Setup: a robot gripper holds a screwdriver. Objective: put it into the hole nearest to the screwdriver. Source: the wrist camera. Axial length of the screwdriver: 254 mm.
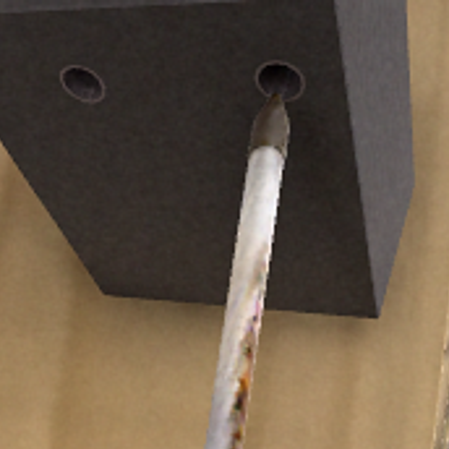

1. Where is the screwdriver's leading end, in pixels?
[275, 97]
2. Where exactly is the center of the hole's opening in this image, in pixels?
[279, 81]
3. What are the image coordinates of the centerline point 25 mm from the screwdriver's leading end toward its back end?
[260, 227]
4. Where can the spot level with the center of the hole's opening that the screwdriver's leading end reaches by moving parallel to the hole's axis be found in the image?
[284, 62]
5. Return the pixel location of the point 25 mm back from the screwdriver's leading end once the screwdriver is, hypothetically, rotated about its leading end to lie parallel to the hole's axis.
[230, 252]
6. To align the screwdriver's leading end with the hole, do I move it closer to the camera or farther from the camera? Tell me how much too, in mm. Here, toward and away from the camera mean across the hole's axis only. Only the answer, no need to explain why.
3.6 mm farther
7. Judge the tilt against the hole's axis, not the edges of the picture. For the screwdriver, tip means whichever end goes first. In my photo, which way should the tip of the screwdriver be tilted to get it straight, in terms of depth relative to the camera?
Toward the camera
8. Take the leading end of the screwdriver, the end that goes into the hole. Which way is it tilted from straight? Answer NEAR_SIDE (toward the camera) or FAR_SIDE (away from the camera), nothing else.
FAR_SIDE
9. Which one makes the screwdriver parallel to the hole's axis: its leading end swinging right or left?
right
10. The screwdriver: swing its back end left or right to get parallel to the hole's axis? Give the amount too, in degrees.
7 degrees left
